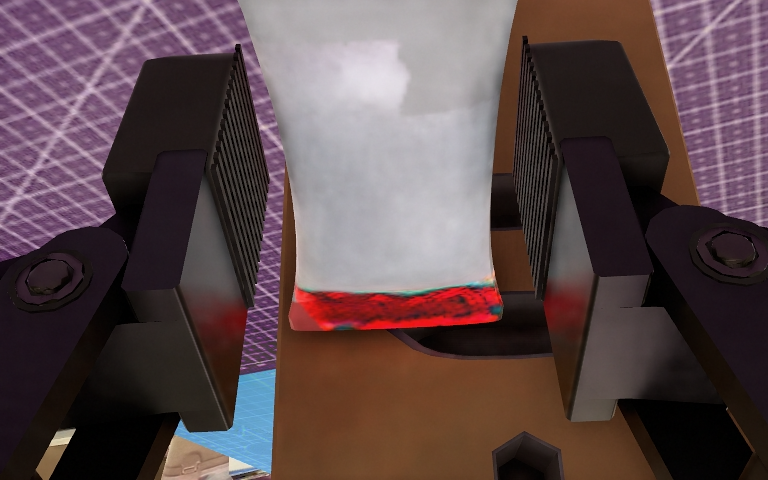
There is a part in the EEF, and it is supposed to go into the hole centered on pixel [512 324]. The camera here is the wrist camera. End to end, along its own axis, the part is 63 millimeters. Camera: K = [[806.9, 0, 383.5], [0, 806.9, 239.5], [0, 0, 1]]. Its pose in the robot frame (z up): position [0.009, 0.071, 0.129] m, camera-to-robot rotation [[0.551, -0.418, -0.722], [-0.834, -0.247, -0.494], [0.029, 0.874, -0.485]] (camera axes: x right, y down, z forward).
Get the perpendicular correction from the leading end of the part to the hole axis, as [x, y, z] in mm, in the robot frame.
[8.9, -12.8, -0.3]
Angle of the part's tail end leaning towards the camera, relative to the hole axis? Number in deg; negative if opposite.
-10
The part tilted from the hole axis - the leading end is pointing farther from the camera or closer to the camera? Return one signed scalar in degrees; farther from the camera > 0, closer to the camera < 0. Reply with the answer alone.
-10
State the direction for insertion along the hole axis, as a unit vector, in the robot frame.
[-0.82, -0.57, 0.00]
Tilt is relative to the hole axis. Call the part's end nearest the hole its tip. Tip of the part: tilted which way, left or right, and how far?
3° to the right
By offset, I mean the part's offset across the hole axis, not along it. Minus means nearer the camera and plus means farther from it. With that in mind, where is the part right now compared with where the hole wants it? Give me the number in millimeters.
-3.2 mm
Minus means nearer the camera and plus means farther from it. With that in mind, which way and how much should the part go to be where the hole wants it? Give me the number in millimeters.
+3.2 mm
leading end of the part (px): (396, 325)
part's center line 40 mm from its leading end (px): (381, 87)
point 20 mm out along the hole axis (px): (533, 254)
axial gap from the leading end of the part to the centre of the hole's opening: 2.0 mm
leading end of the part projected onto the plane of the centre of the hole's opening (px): (396, 330)
